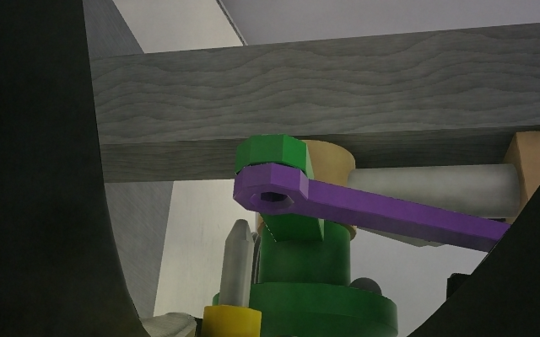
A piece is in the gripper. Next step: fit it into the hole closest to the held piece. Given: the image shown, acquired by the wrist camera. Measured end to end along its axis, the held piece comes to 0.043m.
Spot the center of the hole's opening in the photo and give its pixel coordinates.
[271, 200]
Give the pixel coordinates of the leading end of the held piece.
[242, 220]
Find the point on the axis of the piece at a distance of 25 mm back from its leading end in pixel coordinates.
[231, 323]
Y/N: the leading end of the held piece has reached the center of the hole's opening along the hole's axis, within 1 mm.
No
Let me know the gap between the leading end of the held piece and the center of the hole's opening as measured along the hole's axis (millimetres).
5 mm
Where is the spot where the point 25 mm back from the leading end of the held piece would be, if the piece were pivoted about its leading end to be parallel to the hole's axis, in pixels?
[232, 323]
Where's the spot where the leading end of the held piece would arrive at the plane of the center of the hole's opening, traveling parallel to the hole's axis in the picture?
[243, 201]
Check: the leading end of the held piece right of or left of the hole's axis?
Left
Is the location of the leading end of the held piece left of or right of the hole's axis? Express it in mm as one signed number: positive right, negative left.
-7
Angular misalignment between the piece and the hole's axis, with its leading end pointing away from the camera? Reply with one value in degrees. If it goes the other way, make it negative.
-1.5
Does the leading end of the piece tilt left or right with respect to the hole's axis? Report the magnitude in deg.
Right, 0.8°
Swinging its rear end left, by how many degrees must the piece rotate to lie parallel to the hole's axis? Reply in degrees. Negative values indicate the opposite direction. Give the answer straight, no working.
-0.8
